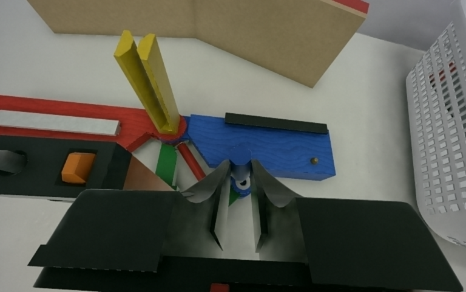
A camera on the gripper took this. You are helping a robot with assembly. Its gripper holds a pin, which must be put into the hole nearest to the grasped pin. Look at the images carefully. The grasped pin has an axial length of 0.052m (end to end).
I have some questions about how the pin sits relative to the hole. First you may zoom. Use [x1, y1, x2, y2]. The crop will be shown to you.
[180, 120, 280, 220]
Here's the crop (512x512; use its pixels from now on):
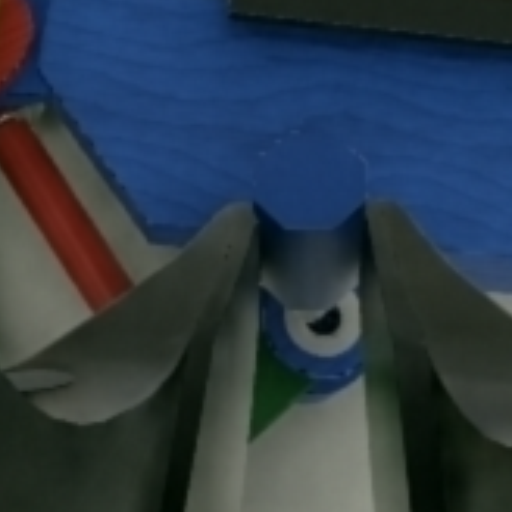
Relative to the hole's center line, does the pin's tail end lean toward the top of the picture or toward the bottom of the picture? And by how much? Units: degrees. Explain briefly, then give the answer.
Bottom at (309, 316)
50 mm back along its center line: (309, 188)
If it were straight, that would be at (362, 245)
The difference has a component of 58.3 px toward the top of the picture
At about 6.72 px/mm, that's 58.3 / 6.72 = 8.7 mm
Its tail end leans asin(8.7 / 50) = 10° that way, so its bottom points toward the bottom of the picture
Answer: 10° up
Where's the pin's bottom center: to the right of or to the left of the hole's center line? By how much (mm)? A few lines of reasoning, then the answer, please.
Bottom at (309, 316), hole at (323, 316)
Gap along the axis ≈ 11.5 mm
Pushed straight in, it lands at (300, 327)
Its miss has a component of 23.2 px to the left
Scale that way ≈ 4.92 px/mm
Offset = 23.2 / 4.92 = 4.7 mm
Answer: 4.7 mm left
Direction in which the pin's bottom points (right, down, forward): [0.03, 0.54, 0.84]
